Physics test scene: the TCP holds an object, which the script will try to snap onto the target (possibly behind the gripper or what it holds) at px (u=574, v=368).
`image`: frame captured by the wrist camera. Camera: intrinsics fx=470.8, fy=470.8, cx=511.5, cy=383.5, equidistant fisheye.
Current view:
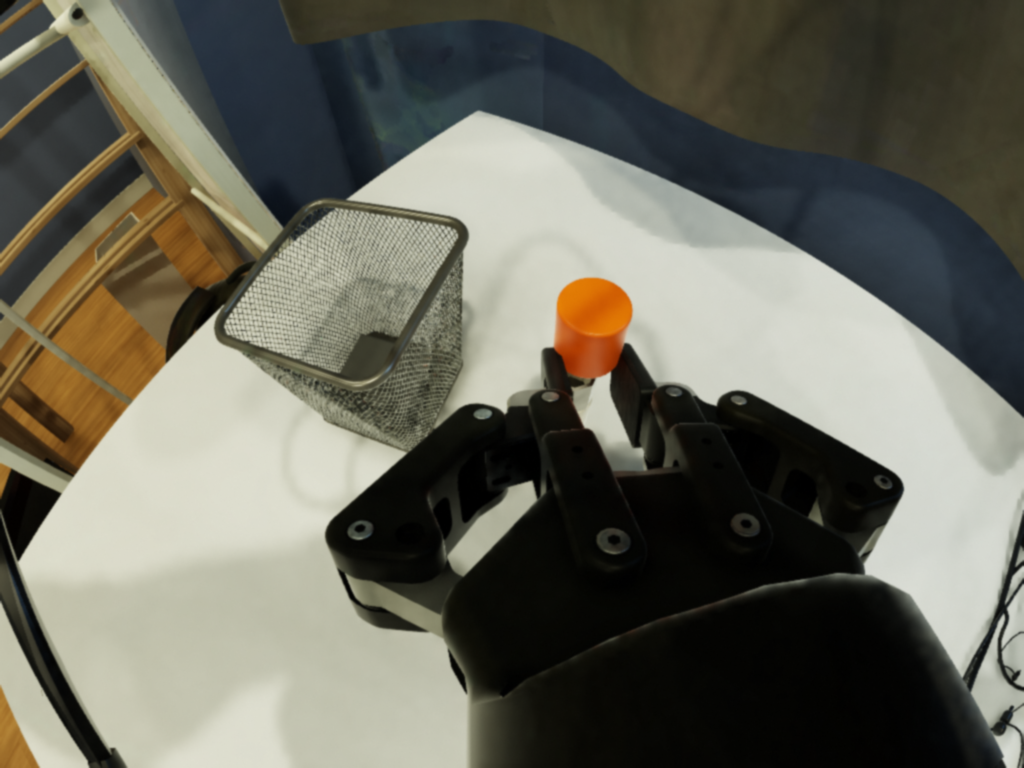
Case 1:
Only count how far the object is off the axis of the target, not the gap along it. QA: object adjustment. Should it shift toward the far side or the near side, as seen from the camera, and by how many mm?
Near side, 1 mm
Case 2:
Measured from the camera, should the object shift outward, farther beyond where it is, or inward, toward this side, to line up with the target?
Inward
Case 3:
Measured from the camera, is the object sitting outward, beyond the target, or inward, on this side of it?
Outward
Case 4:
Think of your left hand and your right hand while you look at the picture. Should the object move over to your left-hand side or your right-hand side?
It should move over to the left-hand side.
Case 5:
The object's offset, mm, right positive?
3 mm
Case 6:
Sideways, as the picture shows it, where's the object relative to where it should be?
Too far right
